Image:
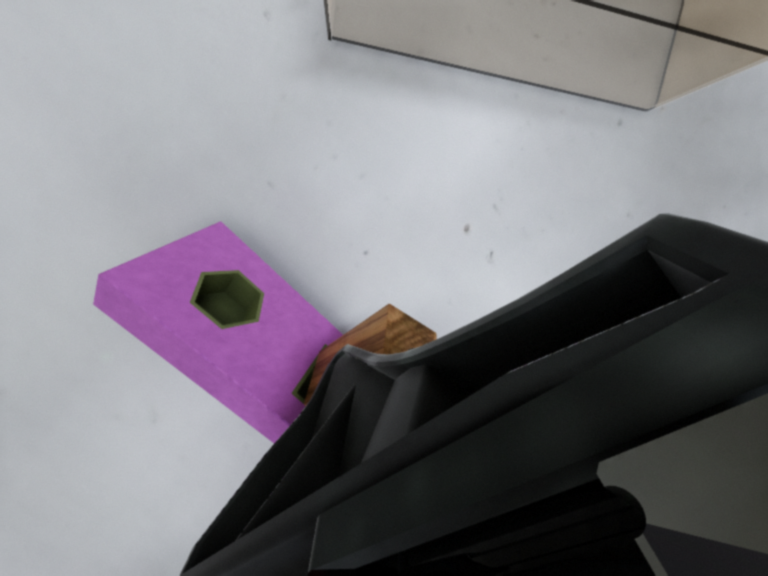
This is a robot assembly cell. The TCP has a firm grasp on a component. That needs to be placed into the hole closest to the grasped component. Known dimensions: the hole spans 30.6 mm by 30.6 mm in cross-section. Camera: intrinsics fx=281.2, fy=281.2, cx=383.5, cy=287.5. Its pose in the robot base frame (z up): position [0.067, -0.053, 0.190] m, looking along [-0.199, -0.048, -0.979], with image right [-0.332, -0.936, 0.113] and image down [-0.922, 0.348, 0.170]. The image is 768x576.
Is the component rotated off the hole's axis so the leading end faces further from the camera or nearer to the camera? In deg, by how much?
further, 3°

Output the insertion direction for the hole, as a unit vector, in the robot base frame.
[-0.34, 0.77, -0.54]

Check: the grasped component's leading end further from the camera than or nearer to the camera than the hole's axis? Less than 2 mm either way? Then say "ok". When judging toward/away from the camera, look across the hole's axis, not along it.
ok

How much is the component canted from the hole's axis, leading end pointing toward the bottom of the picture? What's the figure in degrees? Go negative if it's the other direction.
0

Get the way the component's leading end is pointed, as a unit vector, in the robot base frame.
[-0.35, 0.74, -0.58]

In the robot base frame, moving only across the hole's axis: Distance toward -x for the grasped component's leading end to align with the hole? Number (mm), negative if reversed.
-0.1

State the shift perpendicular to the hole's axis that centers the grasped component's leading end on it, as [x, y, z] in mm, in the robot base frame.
[0.1, 0.0, 0.0]

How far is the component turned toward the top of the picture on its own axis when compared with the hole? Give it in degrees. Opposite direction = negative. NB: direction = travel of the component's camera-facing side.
-17

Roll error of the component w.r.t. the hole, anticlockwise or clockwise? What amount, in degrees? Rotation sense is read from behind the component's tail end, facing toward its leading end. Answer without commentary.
anticlockwise, 17°

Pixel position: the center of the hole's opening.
(333,387)

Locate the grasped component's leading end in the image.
(335,386)

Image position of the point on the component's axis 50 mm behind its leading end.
(399,354)

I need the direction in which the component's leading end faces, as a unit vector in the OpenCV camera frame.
[-0.64, 0.48, 0.60]

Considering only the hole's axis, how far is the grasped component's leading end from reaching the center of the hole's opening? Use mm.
1.4 mm

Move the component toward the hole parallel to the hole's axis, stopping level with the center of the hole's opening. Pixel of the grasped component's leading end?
(334,387)

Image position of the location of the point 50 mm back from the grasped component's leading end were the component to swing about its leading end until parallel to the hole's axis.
(401,352)
